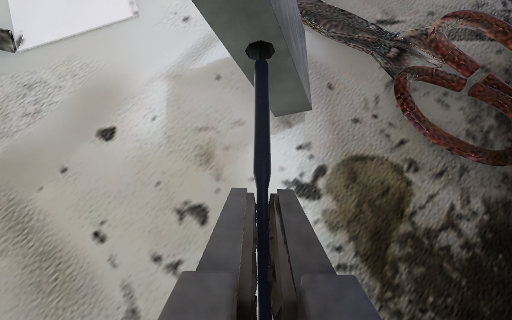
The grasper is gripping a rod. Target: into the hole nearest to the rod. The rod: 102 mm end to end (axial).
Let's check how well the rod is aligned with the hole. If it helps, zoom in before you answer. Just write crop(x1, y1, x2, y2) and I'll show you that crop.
crop(200, 20, 340, 160)
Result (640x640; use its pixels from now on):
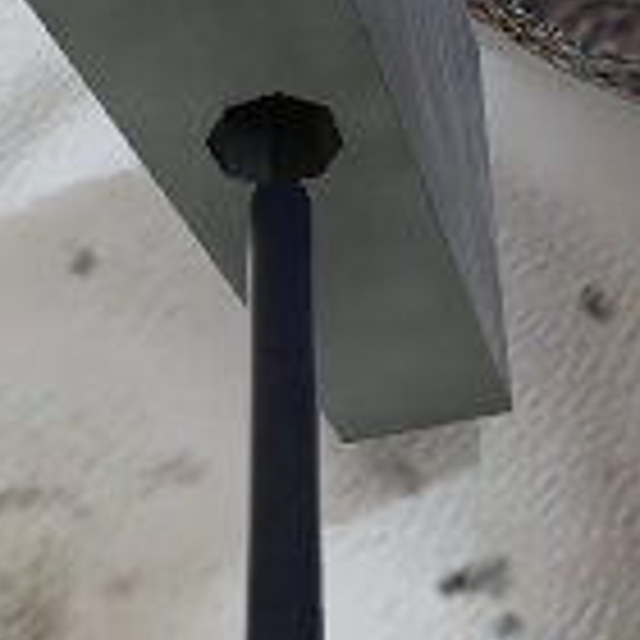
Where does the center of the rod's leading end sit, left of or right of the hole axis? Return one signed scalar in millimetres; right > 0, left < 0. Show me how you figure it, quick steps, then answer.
Leading end at (280, 203), hole at (275, 143)
Gap along the axis ≈ 5.5 mm
Pushed straight in, it lands at (278, 147)
Its miss has a component of 3.6 px right
Scale that way ≈ 12.07 px/mm
Offset = 3.6 / 12.07 = 0.3 mm
Final answer: 0.3
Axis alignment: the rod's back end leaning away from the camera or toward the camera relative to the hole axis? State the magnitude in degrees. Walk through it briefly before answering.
If it were straight, the rod would be seen about 53° from end-on
It's seen about 39° from end-on
Its back end leans 53 - 39 = 14° toward the camera, so its leading end points away from the camera
Final answer: 14° toward
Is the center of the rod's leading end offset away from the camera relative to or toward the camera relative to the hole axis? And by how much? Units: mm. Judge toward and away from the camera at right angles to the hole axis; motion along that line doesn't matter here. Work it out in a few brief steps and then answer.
Leading end at (280, 203), hole at (275, 143)
Gap along the axis ≈ 5.5 mm
Pushed straight in, it lands at (278, 147)
Its miss has a component of 4.2 px away from the camera
Scale that way ≈ 8.31 px/mm
Offset = 4.2 / 8.31 = 0.5 mm
Final answer: 0.5 mm away
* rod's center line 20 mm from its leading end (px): (283, 385)
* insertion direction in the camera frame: [-0.02, -0.96, 0.29]
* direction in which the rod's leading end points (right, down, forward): [0.00, -0.85, 0.52]
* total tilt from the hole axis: 14°
